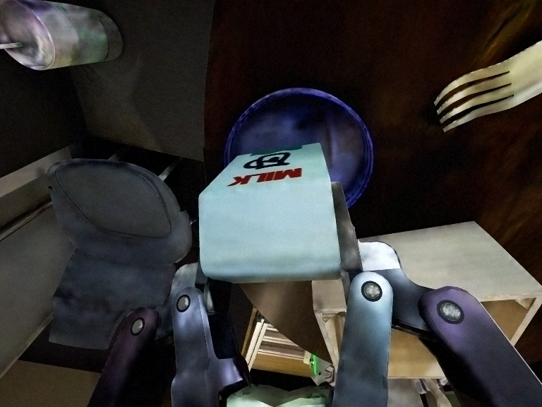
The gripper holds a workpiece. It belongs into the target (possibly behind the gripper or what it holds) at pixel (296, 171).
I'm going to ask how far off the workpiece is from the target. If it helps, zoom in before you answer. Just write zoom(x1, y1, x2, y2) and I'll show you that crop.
zoom(100, 0, 430, 330)
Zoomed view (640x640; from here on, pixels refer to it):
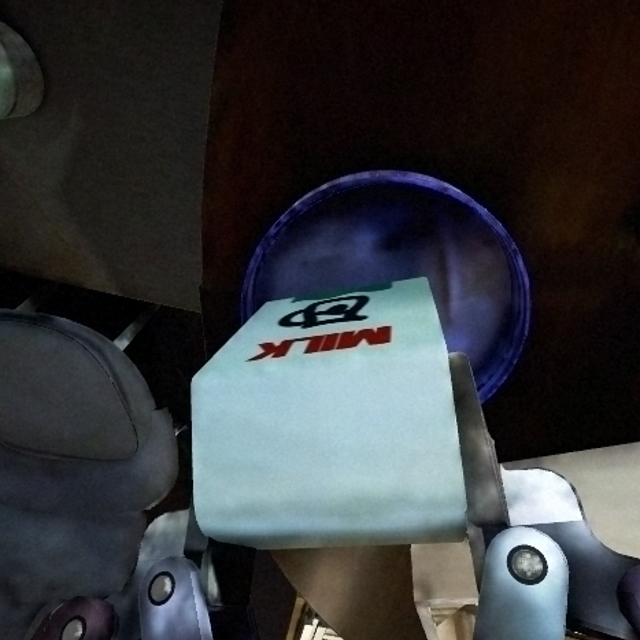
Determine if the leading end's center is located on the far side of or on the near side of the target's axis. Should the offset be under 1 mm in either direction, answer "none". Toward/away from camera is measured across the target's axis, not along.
Far side
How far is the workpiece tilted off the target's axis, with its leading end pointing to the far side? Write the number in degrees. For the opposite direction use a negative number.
7
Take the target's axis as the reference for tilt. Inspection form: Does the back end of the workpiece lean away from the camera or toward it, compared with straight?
The back end leans 7° toward the camera.
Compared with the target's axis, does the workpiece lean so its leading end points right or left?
Right
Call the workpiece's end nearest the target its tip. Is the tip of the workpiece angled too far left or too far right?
Too far right
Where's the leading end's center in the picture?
(358, 362)
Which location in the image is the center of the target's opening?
(381, 332)
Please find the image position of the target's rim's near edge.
(386, 178)
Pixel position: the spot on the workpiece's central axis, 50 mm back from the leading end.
(343, 451)
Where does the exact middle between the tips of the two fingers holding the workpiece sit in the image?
(338, 384)
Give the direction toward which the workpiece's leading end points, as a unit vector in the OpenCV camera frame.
[0.12, -0.48, 0.87]
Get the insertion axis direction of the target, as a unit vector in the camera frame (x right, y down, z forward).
[0.08, -0.58, 0.81]
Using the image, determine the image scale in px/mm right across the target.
3.0
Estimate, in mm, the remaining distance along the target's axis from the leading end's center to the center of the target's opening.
7.3 mm
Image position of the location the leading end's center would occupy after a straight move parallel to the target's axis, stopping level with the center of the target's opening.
(359, 351)
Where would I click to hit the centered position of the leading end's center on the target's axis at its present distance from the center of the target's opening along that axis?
(381, 342)
